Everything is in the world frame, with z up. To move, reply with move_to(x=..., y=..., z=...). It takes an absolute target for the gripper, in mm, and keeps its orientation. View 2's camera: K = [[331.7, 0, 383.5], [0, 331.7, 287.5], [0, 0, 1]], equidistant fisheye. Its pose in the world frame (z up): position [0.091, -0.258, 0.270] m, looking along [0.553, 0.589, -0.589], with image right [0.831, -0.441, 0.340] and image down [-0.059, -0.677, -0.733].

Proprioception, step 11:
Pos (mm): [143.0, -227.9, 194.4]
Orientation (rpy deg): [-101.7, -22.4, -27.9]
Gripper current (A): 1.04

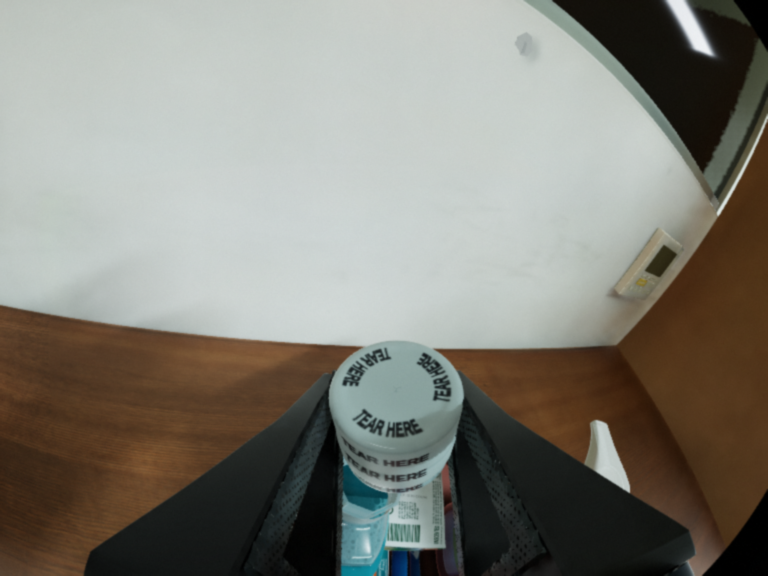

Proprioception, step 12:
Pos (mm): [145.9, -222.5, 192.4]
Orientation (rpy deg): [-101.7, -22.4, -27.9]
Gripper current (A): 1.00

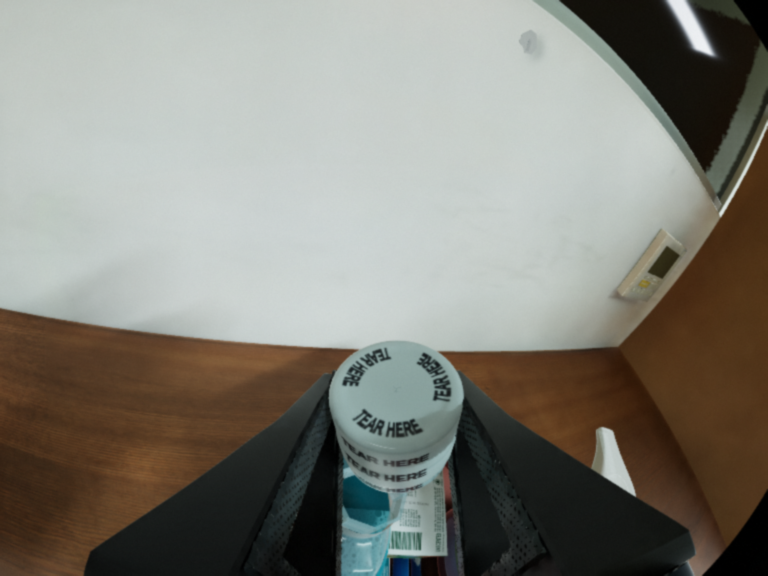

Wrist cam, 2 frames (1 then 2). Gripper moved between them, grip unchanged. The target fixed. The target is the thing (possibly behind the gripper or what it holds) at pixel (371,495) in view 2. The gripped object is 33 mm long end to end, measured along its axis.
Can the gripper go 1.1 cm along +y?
move_to(x=145.9, y=-211.5, z=192.4)

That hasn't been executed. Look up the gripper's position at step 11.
[143.0, -227.9, 194.4]

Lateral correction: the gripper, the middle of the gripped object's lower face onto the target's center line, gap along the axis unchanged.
move_to(x=140.8, y=-231.4, z=192.4)
